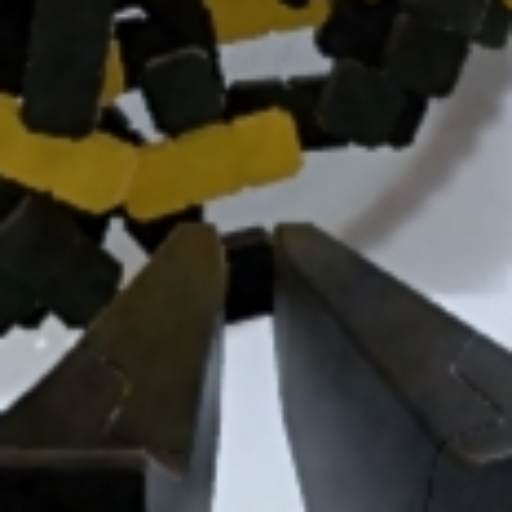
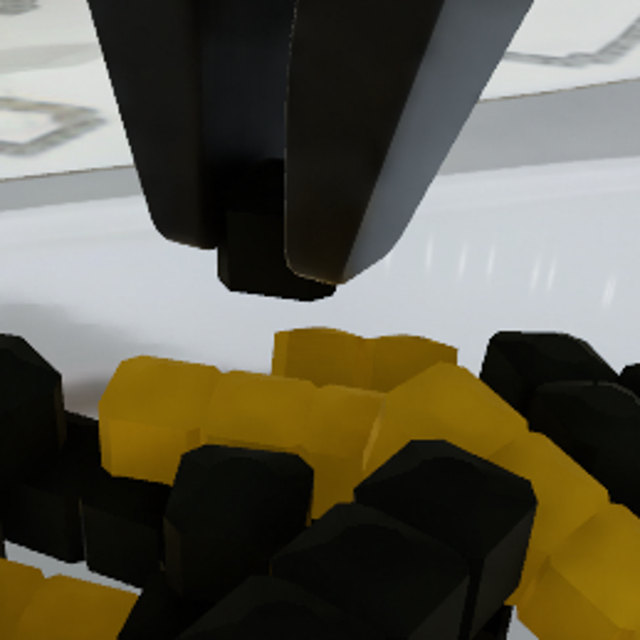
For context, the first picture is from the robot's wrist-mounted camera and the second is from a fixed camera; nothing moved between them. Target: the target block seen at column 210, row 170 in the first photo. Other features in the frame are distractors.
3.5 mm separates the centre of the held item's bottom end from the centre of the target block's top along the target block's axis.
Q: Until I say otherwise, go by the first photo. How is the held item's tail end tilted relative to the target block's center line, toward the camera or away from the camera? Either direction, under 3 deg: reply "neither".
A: neither

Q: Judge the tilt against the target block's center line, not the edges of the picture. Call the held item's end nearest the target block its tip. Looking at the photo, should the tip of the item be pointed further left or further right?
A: It should be pointed further right.

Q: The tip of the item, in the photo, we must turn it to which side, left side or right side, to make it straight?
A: right

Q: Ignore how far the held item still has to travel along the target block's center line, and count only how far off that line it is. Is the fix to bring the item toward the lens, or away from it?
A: Toward the lens, 10.6 mm.

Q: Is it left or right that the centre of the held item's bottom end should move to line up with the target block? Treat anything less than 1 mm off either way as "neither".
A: left

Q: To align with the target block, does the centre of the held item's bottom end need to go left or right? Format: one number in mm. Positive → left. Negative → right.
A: 2.4

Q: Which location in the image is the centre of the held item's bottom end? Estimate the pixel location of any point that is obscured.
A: [241, 265]

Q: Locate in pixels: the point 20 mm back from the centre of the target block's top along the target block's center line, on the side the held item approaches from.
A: [213, 217]

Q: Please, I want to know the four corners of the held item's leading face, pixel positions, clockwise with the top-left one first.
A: [197, 238], [270, 222], [285, 291], [213, 308]

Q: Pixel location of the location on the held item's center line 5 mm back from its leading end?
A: [245, 279]

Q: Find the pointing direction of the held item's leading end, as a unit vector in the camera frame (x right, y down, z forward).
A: [0.01, -0.14, 0.99]

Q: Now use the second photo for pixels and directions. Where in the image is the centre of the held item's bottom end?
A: [286, 266]

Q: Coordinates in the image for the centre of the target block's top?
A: [259, 395]

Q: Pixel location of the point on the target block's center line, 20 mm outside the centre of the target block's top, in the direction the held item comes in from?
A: [268, 120]

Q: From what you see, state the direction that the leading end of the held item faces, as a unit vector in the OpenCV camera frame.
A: [-0.04, 0.79, 0.61]

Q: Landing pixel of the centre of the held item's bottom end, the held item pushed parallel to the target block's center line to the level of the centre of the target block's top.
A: [284, 306]

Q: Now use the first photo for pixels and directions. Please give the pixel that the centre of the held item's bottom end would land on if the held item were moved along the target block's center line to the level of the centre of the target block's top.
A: [240, 256]
